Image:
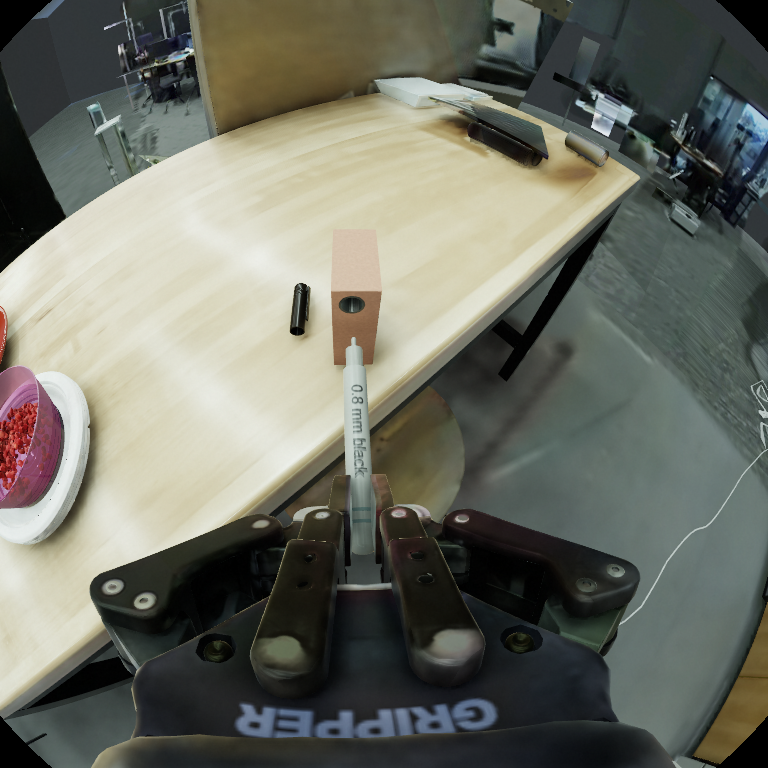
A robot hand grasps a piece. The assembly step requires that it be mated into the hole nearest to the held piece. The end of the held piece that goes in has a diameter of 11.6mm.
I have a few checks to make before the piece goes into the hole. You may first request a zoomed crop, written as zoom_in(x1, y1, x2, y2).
zoom_in(270, 260, 440, 430)
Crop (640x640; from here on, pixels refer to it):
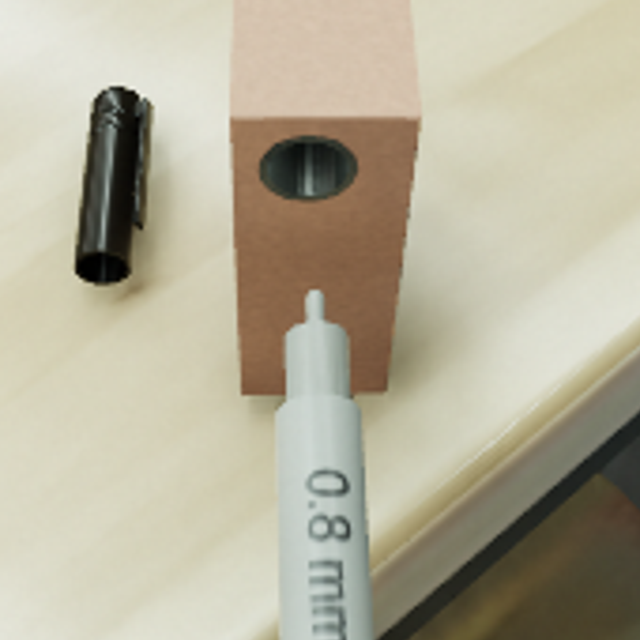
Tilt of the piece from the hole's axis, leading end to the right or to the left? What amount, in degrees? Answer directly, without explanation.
0 deg
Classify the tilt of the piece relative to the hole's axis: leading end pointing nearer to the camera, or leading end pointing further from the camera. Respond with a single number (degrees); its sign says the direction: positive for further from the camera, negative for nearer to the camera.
0
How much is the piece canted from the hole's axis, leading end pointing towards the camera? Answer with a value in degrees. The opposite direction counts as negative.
0
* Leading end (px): (315, 291)
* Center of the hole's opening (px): (308, 169)
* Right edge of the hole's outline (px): (349, 168)
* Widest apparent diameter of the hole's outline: 82 px
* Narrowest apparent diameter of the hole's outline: 54 px
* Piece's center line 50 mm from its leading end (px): (326, 620)
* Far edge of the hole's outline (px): (309, 196)
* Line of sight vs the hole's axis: 48 deg
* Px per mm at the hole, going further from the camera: 4.3
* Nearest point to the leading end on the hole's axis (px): (312, 300)
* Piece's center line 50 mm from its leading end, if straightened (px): (328, 619)
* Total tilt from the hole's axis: 0 deg
